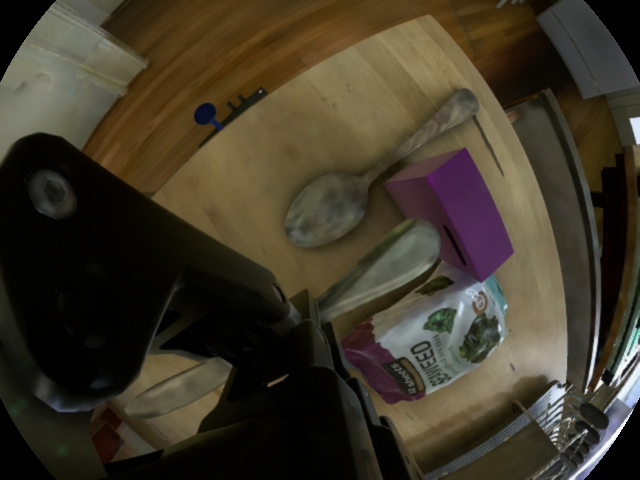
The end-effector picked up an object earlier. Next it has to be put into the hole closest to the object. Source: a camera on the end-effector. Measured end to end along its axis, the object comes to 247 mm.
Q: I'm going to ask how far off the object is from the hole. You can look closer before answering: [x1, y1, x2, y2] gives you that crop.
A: [270, 100, 500, 330]
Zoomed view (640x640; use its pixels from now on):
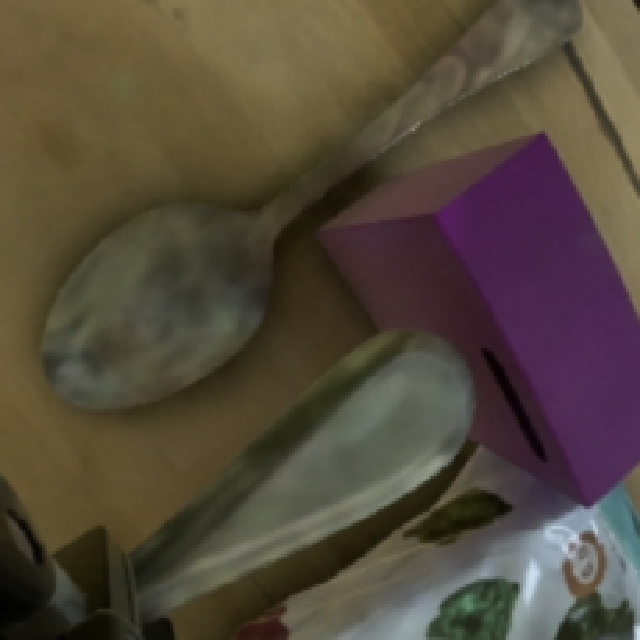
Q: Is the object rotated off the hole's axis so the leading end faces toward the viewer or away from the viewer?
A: Away
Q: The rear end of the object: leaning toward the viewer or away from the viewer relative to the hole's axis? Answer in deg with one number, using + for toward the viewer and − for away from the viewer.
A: 5
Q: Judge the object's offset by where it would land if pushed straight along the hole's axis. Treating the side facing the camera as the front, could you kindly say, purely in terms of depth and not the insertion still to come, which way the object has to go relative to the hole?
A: Toward the back
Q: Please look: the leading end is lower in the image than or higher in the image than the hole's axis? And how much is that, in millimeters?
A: 12 mm higher
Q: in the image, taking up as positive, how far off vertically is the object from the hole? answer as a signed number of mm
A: +12 mm
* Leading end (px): [464, 362]
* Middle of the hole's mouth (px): [516, 406]
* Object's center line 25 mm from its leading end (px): [349, 449]
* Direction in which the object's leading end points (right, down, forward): [0.82, -0.57, -0.03]
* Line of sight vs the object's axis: 68°
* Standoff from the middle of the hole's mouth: 6 mm
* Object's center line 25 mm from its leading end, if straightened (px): [348, 451]
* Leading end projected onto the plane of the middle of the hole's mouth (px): [491, 340]
